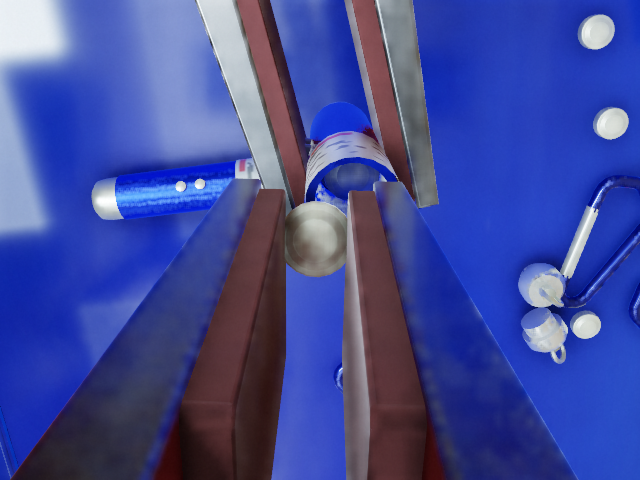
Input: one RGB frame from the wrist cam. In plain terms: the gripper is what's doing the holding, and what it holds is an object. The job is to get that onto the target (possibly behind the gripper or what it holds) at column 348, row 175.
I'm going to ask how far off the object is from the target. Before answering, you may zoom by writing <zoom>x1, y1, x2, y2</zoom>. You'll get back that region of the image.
<zoom>220, 80, 430, 290</zoom>
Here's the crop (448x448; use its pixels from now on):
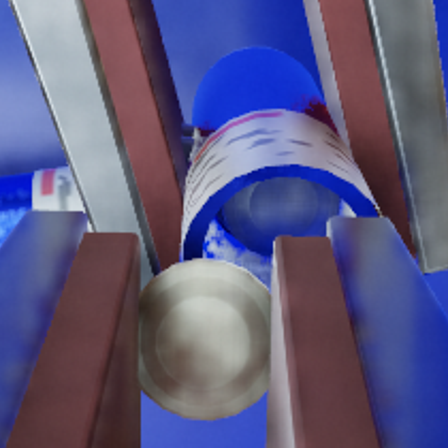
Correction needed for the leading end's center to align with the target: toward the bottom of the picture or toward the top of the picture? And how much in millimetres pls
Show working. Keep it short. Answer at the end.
Leading end at (205, 335), target at (273, 204)
Gap along the axis ≈ 22.8 mm
Pushed straight on, it lands at (213, 231)
Its miss has a component of 27.7 px toward the bottom of the picture
Scale that way ≈ 13.13 px/mm
Offset = 27.7 / 13.13 = 2.1 mm
Answer: 2.1 mm up
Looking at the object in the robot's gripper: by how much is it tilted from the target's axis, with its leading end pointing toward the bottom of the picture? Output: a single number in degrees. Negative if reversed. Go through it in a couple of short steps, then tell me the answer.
Leading end at (205, 335)
10 mm back along its center line: (200, 357)
If it were straight, that would be at (200, 403)
The difference has a component of 44.3 px toward the top of the picture
At about 18.59 px/mm, that's 44.3 / 18.59 = 2.4 mm
Its rear end leans asin(2.4 / 10) = 14° that way, so its leading end points toward the bottom of the picture
Answer: +14
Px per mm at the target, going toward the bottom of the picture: 13.2
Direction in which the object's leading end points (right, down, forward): [0.02, -0.11, 0.99]
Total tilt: 14°
